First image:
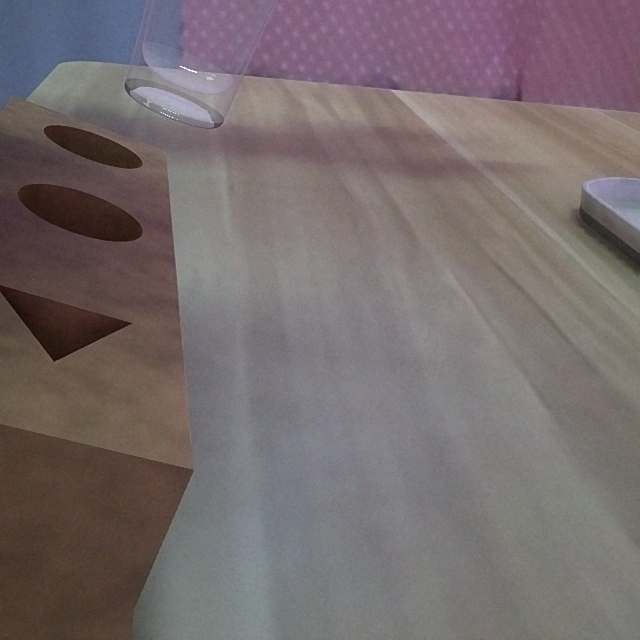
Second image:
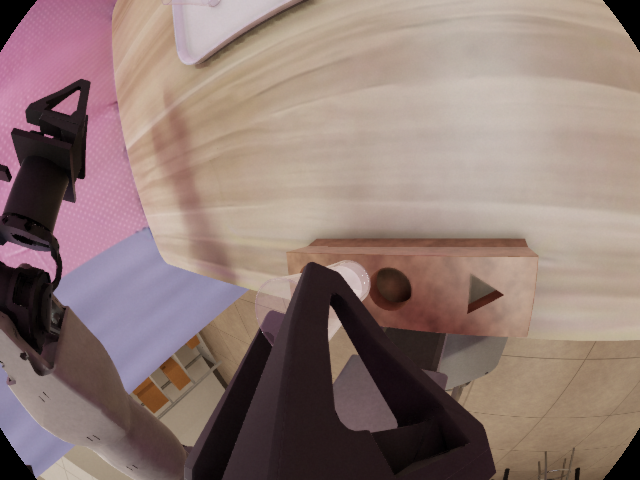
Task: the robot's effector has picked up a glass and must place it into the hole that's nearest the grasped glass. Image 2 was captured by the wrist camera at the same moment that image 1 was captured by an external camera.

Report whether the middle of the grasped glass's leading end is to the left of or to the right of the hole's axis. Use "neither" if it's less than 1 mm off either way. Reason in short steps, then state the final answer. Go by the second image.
Leading end at (350, 281), hole at (389, 289)
Gap along the axis ≈ 26.7 mm
Pushed straight in, it lands at (369, 269)
Its miss has a component of 21.2 px to the left
Scale that way ≈ 1.52 px/mm
Offset = 21.2 / 1.52 = 13.9 mm
So: Left

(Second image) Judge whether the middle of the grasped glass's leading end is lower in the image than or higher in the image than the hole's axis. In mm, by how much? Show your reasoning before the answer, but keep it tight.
Leading end at (350, 281), hole at (389, 289)
Gap along the axis ≈ 26.7 mm
Pushed straight in, it lands at (369, 269)
Its miss has a component of 17.2 px toward the top of the picture
Scale that way ≈ 1.53 px/mm
Offset = 17.2 / 1.53 = 11.2 mm
So: Higher, 11.2 mm
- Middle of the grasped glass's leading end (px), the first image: (172, 108)
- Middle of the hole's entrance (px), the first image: (82, 211)
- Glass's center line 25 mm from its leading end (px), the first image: (209, 4)
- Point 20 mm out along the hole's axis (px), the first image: (109, 129)
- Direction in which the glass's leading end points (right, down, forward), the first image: [-0.39, 0.84, 0.37]
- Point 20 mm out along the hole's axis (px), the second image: (378, 300)
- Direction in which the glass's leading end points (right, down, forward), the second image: [0.52, -0.14, 0.84]
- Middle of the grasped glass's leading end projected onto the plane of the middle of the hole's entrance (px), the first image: (136, 211)

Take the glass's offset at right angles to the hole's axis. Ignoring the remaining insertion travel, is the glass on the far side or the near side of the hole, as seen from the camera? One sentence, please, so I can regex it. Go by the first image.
It is on the far side.
